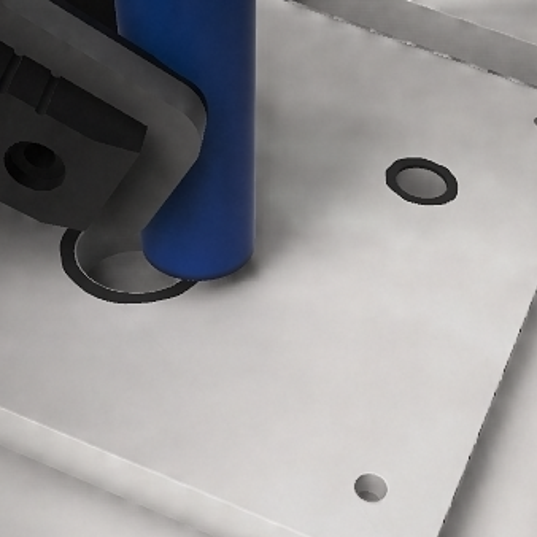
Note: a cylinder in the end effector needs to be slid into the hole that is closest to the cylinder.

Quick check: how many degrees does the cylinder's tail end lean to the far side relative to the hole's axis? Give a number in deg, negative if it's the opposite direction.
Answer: 1.5

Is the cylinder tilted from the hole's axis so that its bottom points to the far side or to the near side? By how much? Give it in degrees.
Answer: 1.5° to the near side

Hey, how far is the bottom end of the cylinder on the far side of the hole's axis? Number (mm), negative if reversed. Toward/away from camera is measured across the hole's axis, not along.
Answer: -1.5

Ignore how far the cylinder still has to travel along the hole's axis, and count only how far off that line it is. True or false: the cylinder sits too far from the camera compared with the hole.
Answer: False

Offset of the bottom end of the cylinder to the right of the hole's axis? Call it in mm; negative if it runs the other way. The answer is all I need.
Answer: 8.8

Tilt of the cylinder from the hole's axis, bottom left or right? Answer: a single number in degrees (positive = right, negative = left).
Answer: 3.2

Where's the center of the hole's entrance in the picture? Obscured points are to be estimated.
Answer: (136, 250)

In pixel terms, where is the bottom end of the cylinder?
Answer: (198, 245)

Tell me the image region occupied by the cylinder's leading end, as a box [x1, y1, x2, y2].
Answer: [142, 210, 254, 283]

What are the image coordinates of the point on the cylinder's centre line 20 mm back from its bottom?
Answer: (192, 127)

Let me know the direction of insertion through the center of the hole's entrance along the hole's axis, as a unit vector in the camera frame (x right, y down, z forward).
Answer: [-0.16, 0.64, 0.76]

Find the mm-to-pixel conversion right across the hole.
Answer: 7.1

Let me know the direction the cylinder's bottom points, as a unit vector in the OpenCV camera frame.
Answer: [-0.10, 0.66, 0.75]

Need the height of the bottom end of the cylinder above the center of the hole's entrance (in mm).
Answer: 2.6

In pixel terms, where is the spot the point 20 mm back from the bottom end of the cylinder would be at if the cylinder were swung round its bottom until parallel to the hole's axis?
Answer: (201, 129)

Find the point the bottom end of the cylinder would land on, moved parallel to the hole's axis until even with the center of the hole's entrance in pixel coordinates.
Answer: (198, 258)
